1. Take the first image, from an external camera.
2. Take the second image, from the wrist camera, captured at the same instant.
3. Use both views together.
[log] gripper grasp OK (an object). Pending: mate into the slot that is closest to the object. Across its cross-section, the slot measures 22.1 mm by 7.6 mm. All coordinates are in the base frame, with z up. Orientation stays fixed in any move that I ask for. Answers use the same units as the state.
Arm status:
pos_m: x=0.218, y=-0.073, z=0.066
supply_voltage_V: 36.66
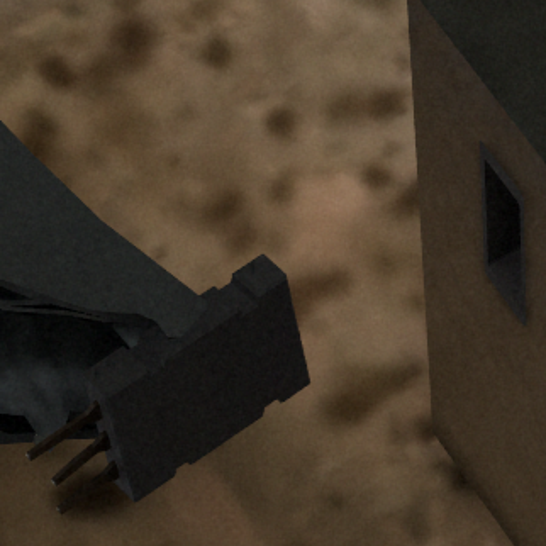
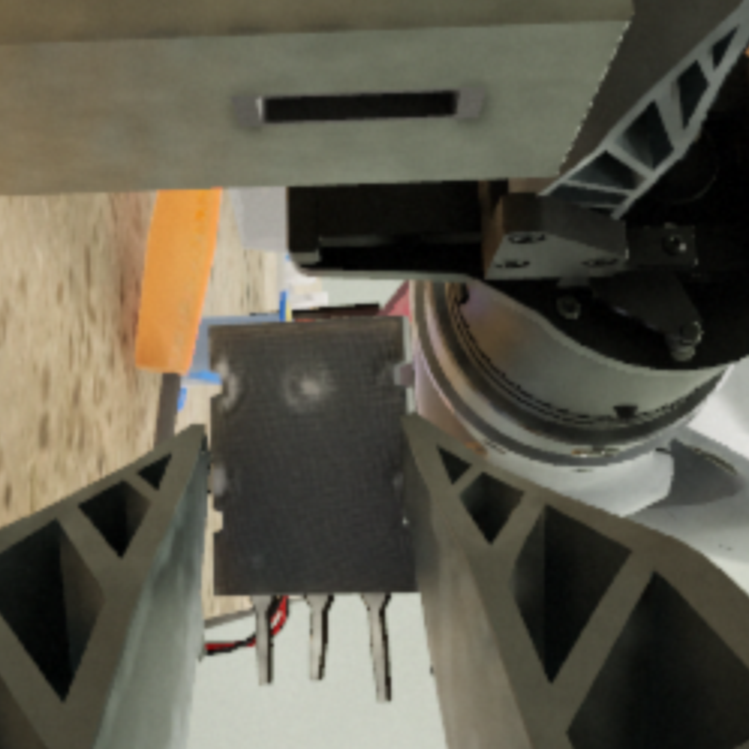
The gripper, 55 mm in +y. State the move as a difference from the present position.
x=0.000, y=0.055, z=0.000
